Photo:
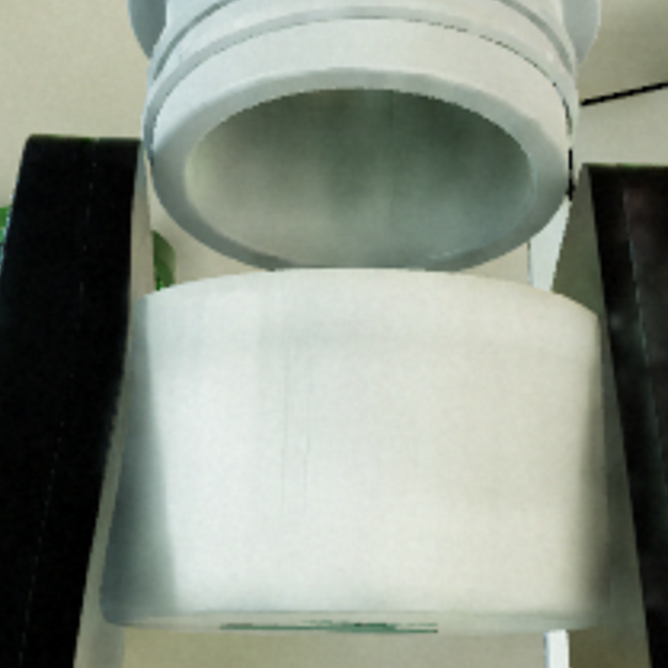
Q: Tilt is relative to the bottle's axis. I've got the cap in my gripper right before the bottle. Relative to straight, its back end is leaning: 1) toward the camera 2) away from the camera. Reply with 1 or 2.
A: 2
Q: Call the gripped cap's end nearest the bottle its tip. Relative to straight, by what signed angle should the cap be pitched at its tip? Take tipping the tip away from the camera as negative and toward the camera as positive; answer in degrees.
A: -14.2°
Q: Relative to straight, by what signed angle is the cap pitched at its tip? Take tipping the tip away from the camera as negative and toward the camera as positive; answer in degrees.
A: +14.2°
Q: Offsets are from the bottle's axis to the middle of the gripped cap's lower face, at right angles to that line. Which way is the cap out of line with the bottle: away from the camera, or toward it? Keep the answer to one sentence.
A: It is out of line away from the camera.
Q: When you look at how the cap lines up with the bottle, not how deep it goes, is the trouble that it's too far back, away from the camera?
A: Yes
